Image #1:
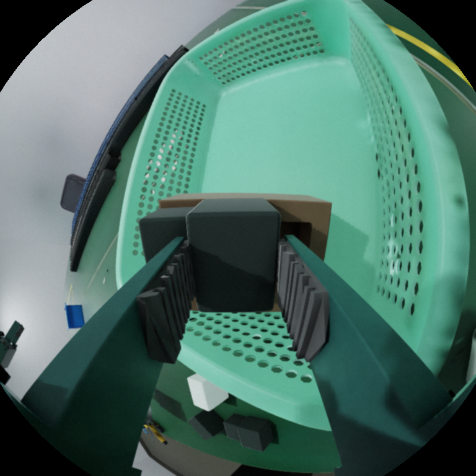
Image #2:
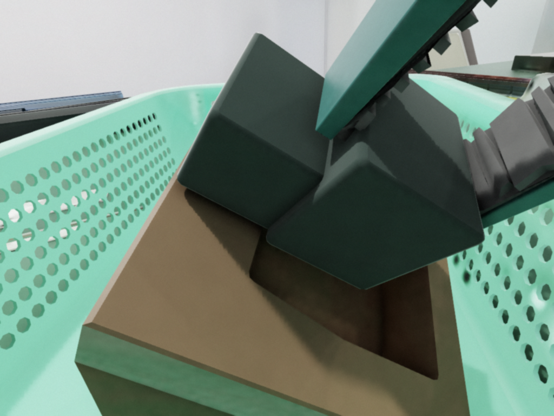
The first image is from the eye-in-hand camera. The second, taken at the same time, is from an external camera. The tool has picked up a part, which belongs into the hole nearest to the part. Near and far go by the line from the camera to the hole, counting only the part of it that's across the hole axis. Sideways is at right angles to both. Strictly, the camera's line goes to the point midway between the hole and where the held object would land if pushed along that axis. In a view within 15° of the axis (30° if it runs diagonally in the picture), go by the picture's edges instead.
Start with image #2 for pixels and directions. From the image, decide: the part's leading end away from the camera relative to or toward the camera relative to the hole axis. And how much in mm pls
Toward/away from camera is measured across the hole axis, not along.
Toward, 2.9 mm
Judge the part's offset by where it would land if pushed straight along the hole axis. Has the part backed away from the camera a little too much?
No
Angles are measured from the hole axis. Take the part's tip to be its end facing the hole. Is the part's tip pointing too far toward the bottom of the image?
No
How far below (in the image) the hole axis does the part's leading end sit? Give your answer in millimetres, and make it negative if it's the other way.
-30.8
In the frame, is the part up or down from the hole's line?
It's up from the line in the frame.
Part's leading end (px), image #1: [211, 238]
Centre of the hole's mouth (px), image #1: [257, 259]
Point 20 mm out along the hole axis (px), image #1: [261, 275]
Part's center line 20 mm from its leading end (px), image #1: [206, 252]
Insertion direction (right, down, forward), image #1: [0.01, -0.31, 0.95]
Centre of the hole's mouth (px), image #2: [355, 263]
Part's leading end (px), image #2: [290, 186]
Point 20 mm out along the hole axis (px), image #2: [405, 236]
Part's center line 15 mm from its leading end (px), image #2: [318, 159]
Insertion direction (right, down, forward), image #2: [-0.48, 0.49, 0.73]
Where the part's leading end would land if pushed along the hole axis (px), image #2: [288, 189]
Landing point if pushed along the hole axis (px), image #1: [211, 237]
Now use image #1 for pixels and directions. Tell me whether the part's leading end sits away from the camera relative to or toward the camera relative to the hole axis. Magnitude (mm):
Toward, 12.5 mm
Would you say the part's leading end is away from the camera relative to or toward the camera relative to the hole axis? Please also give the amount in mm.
Toward, 12.5 mm
